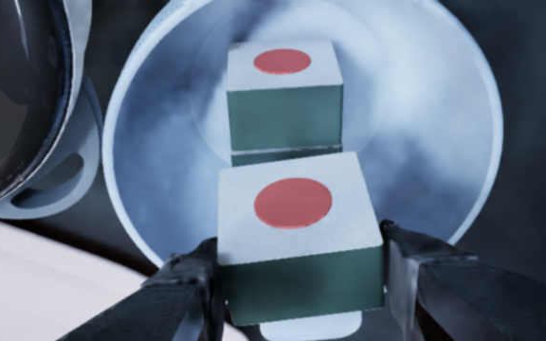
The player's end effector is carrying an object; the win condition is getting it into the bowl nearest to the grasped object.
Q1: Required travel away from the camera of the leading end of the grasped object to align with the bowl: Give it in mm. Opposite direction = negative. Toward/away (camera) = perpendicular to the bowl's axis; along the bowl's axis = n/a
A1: 6.8
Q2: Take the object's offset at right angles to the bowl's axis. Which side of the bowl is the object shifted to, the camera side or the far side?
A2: The camera side, 6.8 mm.
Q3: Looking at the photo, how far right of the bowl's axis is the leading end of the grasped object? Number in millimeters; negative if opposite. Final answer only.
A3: -5.1
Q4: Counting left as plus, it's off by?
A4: 5.1 mm
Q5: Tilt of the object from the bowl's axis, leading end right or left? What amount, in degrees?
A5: Right, 1°
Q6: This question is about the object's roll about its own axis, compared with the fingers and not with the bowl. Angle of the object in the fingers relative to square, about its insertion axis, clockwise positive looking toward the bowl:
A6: -5°
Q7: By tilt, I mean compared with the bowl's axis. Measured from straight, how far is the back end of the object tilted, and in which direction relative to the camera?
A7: 2°, away from the camera
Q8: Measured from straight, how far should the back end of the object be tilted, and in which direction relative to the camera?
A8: 2°, toward the camera
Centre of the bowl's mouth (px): (305, 171)
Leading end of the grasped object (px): (291, 190)
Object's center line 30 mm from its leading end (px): (301, 269)
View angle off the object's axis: 38°
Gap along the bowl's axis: 17.9 mm
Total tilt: 3°
